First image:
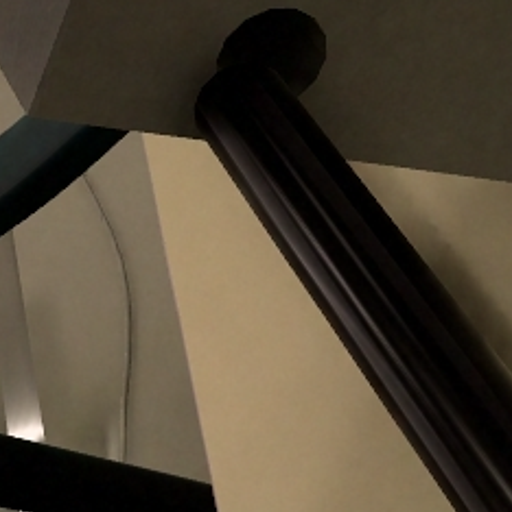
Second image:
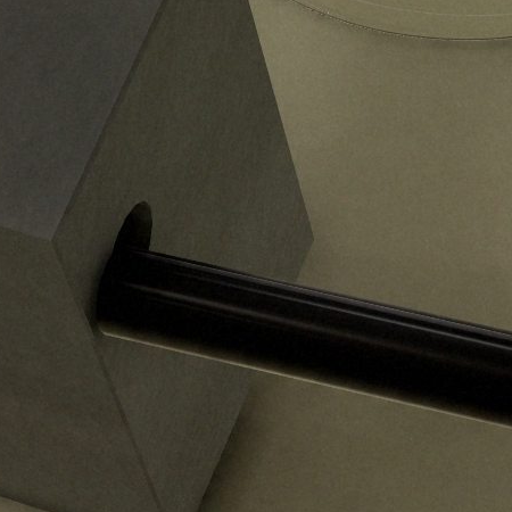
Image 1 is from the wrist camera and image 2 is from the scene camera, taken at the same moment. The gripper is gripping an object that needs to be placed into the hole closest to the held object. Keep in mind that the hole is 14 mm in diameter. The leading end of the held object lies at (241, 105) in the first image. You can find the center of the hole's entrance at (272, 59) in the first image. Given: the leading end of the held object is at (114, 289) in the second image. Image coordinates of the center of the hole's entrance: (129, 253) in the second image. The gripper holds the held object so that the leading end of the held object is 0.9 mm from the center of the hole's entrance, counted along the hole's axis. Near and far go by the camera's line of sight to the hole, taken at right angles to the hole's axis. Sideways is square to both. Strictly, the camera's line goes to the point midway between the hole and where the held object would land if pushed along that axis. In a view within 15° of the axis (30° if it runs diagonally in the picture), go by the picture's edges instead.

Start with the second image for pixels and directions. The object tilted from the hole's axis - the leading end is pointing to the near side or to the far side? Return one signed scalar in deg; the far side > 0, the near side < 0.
2

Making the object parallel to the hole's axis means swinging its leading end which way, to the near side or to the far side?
near side

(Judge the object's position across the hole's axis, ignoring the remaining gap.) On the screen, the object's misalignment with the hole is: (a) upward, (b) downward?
(b) downward

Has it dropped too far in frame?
Yes

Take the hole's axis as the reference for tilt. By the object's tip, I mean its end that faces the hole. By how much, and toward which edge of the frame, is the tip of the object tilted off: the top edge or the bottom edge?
4° toward the bottom edge

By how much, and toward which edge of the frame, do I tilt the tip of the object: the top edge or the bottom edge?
4° toward the top edge

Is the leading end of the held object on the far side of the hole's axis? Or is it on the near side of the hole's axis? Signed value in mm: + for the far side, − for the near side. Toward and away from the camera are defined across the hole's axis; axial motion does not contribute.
-4.2

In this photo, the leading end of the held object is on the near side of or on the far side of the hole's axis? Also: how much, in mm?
near side, 4.2 mm
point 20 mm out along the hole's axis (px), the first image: (346, 156)
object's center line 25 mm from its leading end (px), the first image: (325, 222)
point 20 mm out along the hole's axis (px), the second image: (274, 296)
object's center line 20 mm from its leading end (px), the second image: (261, 323)
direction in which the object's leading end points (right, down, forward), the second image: [-0.92, -0.20, 0.34]
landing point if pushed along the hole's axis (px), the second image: (108, 287)
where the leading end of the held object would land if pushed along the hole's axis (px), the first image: (238, 101)
